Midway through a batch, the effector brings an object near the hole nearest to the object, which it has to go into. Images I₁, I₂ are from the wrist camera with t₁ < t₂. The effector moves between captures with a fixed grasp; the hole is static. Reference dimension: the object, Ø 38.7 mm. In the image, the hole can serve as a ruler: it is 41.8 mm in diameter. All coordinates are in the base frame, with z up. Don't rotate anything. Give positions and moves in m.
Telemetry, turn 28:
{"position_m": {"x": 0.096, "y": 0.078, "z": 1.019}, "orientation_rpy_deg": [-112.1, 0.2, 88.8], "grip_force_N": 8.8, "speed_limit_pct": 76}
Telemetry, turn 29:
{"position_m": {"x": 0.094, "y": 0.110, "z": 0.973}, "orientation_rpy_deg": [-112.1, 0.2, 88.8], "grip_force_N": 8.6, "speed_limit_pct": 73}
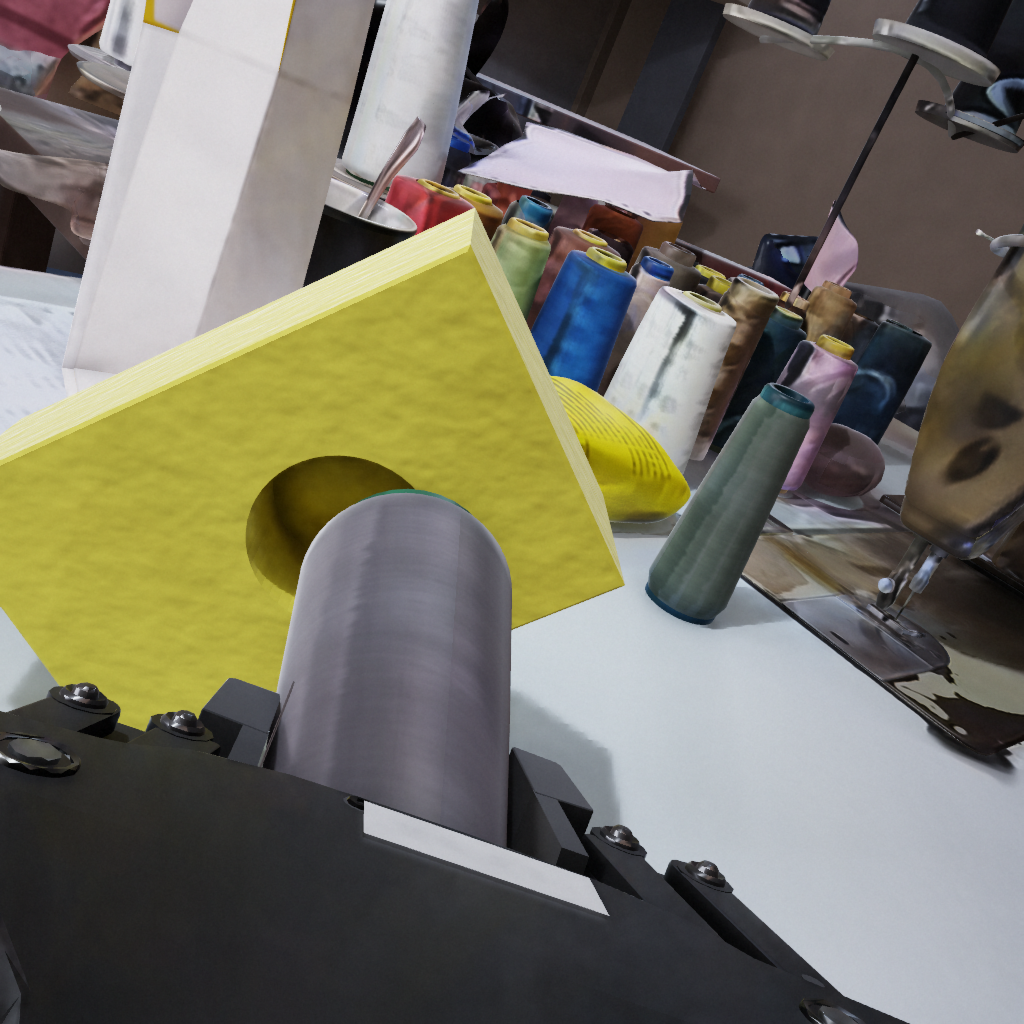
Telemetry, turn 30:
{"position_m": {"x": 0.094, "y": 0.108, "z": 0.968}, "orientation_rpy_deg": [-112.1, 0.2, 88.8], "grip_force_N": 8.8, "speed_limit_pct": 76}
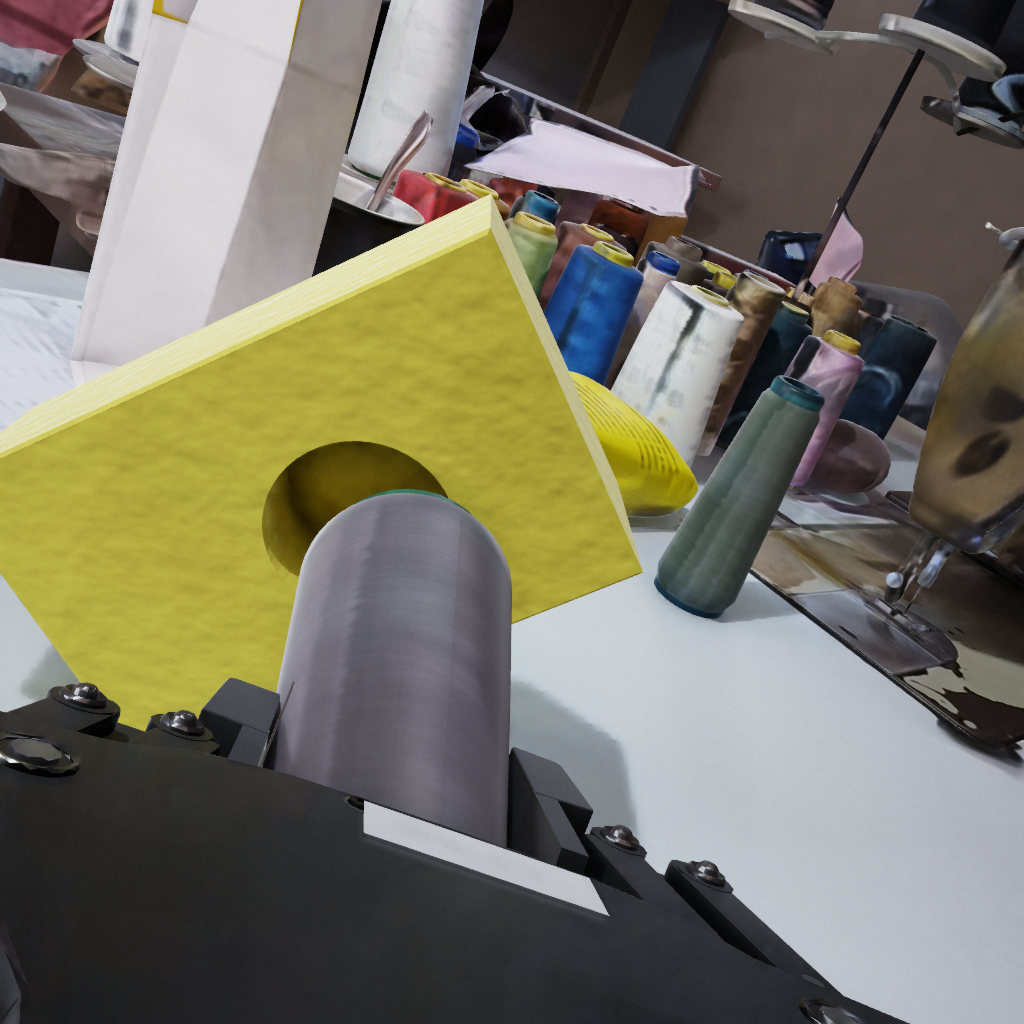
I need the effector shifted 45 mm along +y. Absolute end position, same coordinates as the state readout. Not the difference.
{"x": 0.094, "y": 0.153, "z": 0.968}
